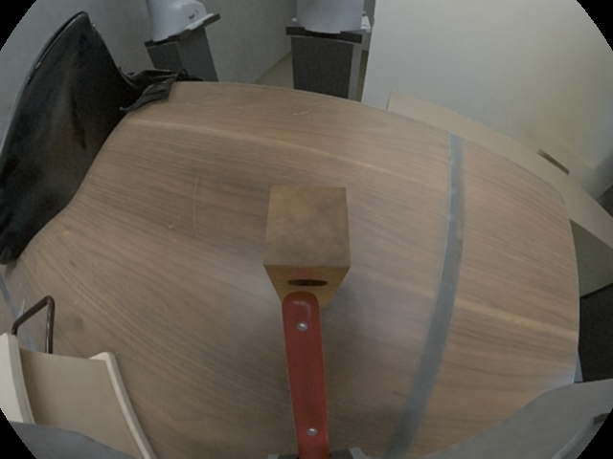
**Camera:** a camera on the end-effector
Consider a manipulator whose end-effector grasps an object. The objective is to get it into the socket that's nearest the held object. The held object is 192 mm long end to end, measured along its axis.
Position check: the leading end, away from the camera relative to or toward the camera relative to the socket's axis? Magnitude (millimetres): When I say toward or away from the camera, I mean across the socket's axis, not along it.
away, 5.8 mm
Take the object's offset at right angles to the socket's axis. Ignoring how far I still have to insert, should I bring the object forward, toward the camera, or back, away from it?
I should bring it forward.
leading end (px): (299, 291)
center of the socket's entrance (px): (307, 282)
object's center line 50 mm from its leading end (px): (308, 397)
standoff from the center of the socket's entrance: 2.7 mm
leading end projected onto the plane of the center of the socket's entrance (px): (299, 285)
